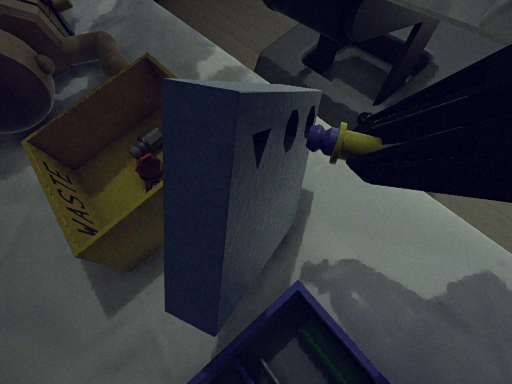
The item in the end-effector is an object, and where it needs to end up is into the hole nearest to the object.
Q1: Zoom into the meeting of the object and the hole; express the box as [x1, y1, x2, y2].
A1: [260, 50, 410, 200]
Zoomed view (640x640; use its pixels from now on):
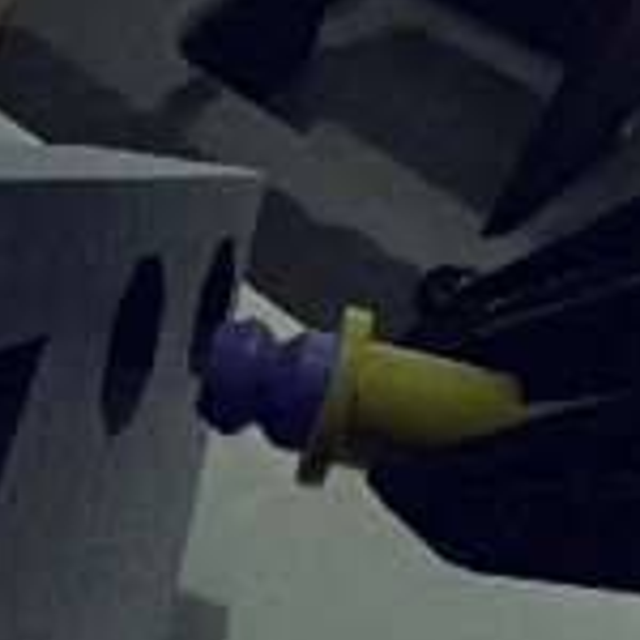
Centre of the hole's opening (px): (134, 347)
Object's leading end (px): (207, 369)
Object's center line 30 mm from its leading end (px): (473, 432)
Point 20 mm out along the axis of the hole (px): (313, 385)
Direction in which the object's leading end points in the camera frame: [-0.95, -0.27, 0.18]
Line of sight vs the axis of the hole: 75°
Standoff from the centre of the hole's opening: 7.2 mm
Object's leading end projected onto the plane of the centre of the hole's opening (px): (147, 356)
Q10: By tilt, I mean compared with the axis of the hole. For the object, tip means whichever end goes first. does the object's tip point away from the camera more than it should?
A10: no
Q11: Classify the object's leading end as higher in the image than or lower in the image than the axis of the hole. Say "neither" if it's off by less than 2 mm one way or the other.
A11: neither
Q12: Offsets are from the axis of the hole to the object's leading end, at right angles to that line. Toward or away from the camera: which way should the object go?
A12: Toward the camera
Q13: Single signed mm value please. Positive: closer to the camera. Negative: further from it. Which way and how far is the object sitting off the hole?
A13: -6.9
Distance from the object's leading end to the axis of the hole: 7.0 mm
